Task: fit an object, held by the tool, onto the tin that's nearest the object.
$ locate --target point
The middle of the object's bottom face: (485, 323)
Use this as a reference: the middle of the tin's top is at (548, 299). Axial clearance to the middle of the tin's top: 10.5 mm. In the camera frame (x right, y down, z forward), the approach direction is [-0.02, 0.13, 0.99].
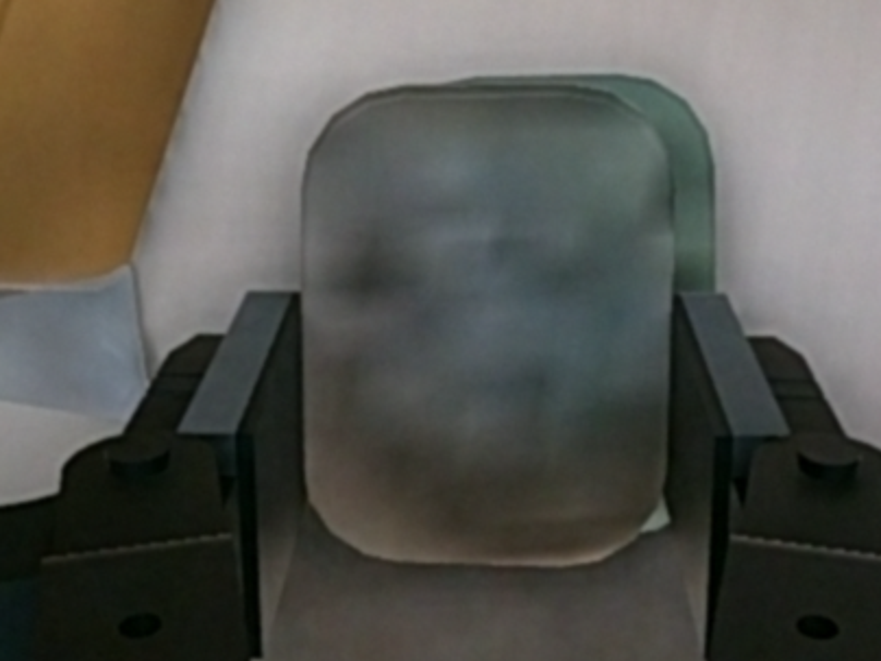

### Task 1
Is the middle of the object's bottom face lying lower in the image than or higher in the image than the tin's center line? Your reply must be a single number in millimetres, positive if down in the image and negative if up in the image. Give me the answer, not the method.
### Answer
2.6
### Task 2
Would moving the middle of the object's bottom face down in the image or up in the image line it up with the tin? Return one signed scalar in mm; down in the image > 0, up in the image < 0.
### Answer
-2.6
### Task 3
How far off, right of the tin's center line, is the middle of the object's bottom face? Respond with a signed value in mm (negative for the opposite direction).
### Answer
-7.3
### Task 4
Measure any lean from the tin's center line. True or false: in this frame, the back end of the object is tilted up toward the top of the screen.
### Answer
False
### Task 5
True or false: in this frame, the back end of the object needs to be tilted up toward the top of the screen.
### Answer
True
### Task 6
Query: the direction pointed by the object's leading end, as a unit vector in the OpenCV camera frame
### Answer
[-0.01, -0.19, 0.98]
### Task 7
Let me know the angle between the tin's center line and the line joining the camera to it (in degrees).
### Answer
2°
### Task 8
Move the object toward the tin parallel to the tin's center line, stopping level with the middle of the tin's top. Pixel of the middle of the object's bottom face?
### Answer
(485, 322)
